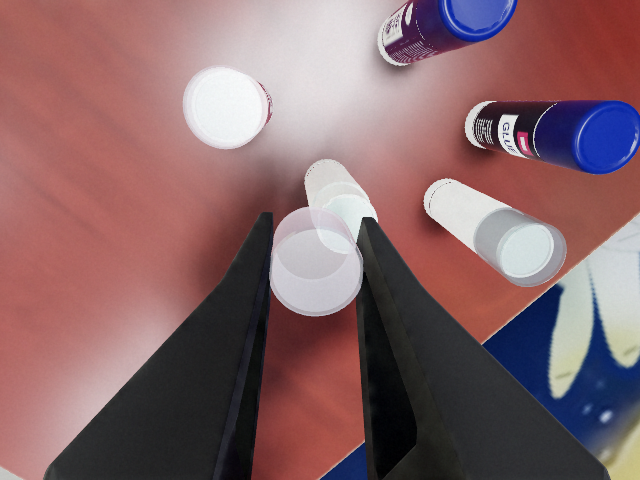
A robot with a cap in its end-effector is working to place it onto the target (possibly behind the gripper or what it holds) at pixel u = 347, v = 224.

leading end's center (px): (312, 245)
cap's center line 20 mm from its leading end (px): (315, 267)
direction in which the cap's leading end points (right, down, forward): [-0.06, -0.28, 0.96]
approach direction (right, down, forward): [-0.07, -0.31, 0.95]
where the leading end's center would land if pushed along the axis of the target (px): (309, 227)

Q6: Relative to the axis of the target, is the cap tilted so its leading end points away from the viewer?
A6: yes

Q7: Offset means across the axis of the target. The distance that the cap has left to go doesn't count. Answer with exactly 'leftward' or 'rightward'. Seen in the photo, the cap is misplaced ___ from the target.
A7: leftward
